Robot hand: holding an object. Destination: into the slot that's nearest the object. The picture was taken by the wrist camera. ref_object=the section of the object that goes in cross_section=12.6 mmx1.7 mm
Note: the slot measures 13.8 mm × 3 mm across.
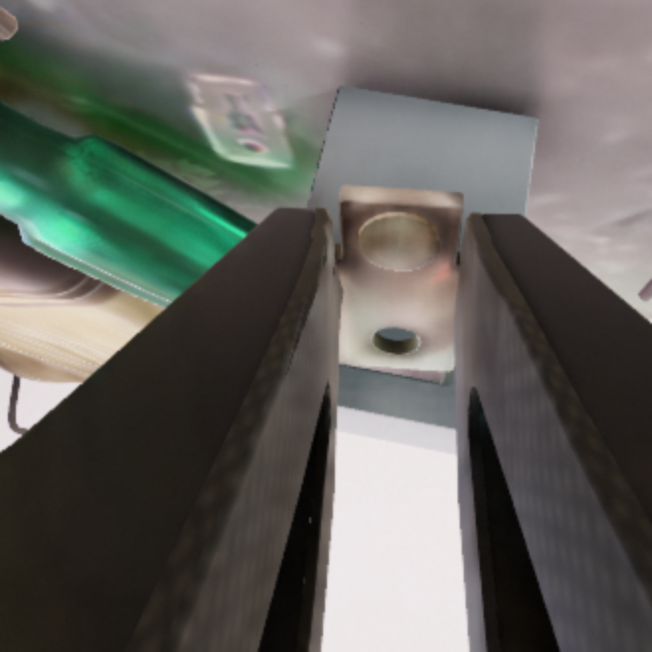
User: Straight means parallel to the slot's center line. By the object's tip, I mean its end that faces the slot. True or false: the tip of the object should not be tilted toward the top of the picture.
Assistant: False
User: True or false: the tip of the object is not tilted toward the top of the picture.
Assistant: True
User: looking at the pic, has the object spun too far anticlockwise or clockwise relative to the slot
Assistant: anticlockwise
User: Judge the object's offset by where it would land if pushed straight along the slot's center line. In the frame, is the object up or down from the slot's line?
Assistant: It's down from the line in the frame.
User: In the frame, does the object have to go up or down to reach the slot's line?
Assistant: It has to go up in the frame.
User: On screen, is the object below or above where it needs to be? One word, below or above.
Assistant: below
